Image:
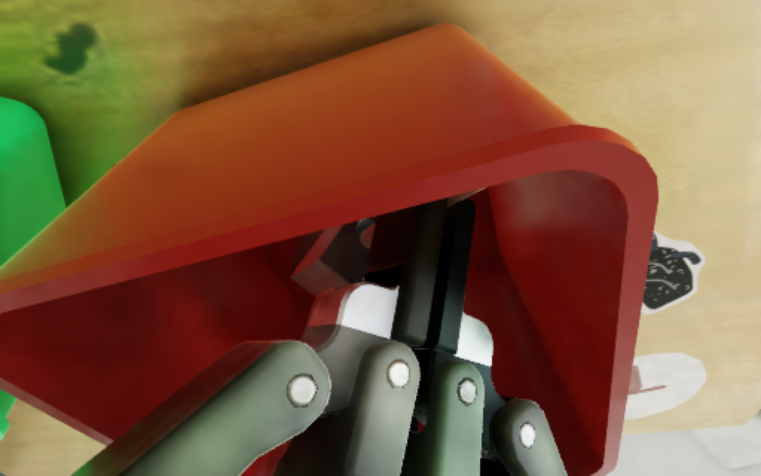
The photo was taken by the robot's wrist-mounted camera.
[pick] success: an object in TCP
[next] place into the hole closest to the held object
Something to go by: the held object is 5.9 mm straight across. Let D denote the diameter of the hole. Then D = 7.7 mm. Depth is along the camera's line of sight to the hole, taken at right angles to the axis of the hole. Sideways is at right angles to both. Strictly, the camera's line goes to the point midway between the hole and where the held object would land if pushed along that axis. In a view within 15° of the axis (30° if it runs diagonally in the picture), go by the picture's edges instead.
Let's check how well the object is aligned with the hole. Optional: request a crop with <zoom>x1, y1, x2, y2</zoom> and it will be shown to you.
<zoom>290, 180, 440, 330</zoom>
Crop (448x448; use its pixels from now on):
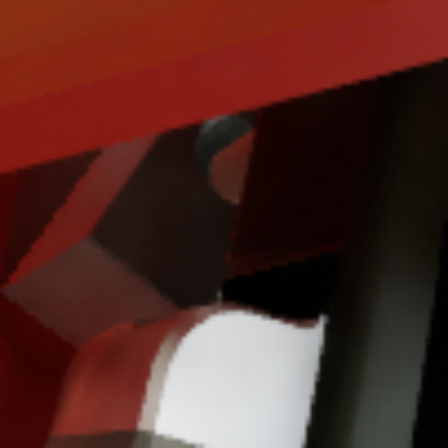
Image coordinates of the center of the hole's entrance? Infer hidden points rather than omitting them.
(230, 150)
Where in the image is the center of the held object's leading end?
(227, 180)
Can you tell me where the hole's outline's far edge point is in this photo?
(258, 134)
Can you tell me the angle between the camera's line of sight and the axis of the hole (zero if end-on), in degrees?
27
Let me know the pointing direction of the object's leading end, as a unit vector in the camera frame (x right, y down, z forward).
[-0.55, 0.31, 0.77]
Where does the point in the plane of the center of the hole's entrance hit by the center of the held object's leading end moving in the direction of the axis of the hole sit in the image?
(219, 185)
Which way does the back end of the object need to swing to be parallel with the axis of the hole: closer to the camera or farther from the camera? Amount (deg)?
Hard to tell from this view: somewhere between 46° closer and 6° closer. A closer look or another angle would help.
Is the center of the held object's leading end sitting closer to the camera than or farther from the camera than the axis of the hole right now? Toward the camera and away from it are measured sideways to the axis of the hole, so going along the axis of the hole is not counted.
Closer
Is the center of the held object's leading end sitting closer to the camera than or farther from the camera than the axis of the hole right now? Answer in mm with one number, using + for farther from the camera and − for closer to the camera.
-3
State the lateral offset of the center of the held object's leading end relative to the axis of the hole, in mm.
4
